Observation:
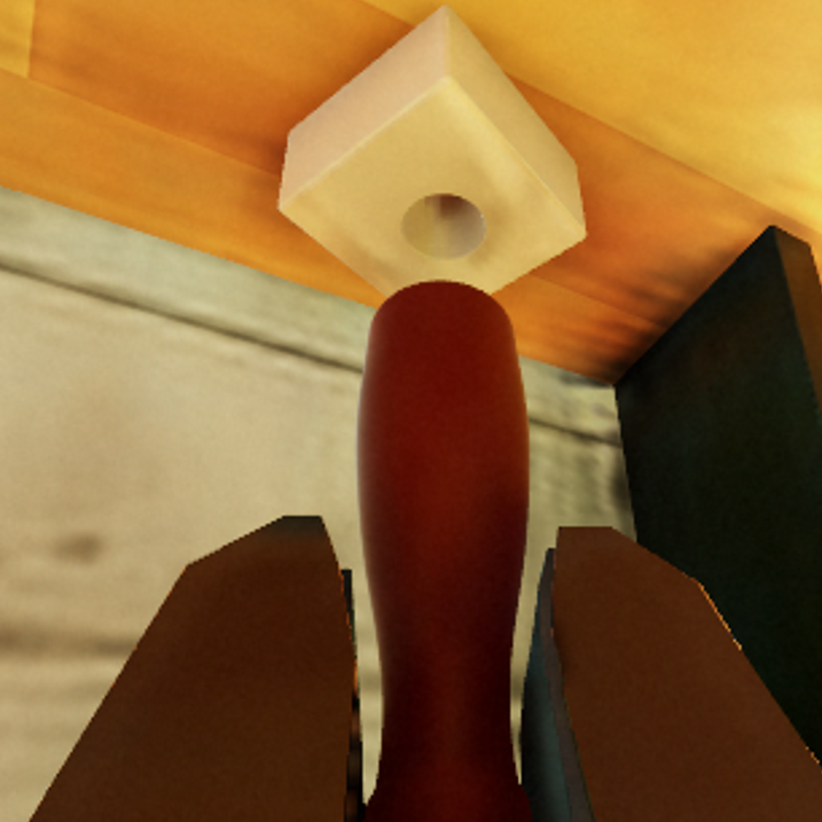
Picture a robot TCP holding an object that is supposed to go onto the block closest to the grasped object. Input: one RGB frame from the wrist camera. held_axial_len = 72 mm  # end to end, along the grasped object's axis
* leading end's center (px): (442, 336)
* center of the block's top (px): (436, 224)
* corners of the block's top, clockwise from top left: (273, 209), (448, 75), (590, 238), (428, 333)
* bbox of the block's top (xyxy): [273, 75, 590, 333]
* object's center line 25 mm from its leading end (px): (444, 503)
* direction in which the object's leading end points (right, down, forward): [-0.07, -0.77, 0.63]
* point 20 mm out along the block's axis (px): (437, 336)
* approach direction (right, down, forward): [-0.06, -0.83, 0.55]
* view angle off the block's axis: 40°
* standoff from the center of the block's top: 20.5 mm
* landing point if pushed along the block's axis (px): (440, 221)
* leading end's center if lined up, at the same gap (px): (437, 339)
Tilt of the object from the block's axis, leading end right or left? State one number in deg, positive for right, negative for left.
0
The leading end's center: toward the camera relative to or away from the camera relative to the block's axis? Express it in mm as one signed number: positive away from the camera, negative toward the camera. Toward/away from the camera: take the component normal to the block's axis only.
-0.5
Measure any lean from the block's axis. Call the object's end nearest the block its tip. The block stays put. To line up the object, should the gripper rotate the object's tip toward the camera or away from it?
Rotate the tip 6° toward the camera.
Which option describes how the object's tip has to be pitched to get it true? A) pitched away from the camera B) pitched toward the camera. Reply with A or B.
B
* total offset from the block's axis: 0.7 mm
